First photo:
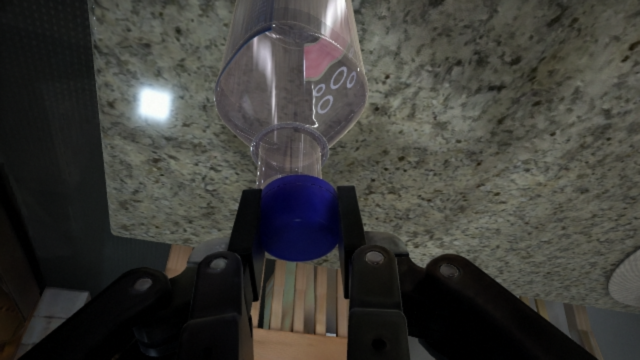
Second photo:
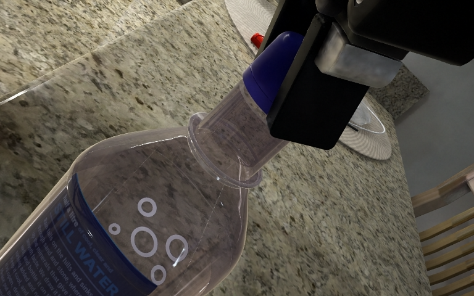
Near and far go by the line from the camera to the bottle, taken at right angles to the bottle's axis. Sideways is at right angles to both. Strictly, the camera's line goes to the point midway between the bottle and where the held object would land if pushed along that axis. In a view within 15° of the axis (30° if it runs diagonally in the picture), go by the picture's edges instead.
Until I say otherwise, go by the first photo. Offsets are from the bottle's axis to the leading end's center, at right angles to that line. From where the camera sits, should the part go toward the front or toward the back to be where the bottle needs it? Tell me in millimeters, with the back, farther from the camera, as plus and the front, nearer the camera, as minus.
-2.7 mm
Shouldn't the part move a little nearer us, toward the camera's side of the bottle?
Yes
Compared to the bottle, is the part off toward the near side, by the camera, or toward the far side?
Toward the far side, 2.7 mm.
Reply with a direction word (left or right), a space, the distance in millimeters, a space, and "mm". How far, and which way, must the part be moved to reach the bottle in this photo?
left 3.8 mm
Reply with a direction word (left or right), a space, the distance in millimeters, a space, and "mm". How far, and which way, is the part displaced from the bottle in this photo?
right 3.8 mm
